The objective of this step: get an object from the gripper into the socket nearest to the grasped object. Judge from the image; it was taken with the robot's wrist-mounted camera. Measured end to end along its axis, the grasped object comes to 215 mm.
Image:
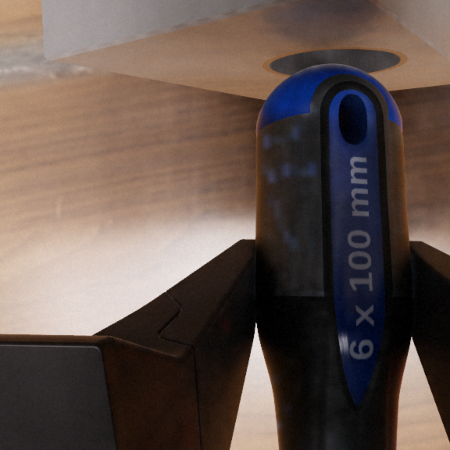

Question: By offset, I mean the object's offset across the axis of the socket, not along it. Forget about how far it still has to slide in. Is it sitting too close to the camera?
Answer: Yes

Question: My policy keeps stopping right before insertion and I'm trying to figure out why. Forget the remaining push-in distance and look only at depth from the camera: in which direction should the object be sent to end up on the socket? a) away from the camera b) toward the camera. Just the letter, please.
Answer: a

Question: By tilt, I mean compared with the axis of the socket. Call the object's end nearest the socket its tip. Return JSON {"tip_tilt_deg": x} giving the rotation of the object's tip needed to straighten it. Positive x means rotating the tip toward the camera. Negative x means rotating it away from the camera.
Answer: {"tip_tilt_deg": 16}

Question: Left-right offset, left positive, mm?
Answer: 2 mm

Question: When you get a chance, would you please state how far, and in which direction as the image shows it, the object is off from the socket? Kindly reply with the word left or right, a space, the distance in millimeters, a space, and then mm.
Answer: left 2 mm
